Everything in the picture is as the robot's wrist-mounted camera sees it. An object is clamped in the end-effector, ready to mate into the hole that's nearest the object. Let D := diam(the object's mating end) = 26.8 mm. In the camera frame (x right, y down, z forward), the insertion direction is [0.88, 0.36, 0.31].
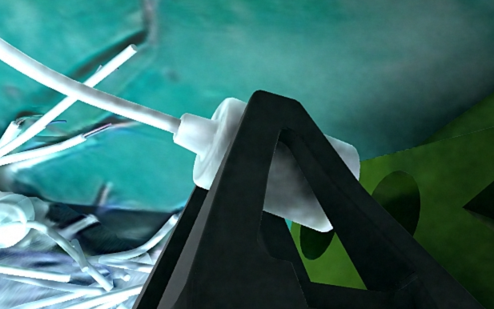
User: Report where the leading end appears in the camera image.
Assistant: (335, 187)

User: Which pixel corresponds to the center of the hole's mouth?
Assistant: (390, 214)

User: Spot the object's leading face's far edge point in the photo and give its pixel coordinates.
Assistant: (318, 182)

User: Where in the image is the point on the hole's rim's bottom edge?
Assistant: (376, 260)

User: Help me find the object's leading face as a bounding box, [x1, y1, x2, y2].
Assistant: [313, 144, 360, 232]

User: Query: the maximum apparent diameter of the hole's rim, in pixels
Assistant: 93

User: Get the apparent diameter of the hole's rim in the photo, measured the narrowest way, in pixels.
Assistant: 53

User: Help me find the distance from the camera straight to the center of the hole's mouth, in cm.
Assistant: 17.5 cm

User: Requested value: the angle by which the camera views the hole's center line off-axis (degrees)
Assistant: 55.9

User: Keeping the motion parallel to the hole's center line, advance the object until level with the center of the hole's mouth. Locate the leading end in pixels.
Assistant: (386, 205)

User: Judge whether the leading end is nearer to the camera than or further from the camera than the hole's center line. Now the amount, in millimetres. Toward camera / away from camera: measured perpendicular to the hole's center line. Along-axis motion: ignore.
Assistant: 3.2 mm further

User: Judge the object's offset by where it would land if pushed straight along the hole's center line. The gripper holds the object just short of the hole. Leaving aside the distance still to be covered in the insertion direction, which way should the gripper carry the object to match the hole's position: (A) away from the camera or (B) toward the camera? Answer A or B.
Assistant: B

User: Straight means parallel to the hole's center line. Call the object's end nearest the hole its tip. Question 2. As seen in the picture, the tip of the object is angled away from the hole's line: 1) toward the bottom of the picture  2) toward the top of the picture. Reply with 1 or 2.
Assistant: 1

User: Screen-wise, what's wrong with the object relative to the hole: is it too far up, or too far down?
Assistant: It's too far up on the screen.

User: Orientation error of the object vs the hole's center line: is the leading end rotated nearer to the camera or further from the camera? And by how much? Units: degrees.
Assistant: 3.6° nearer
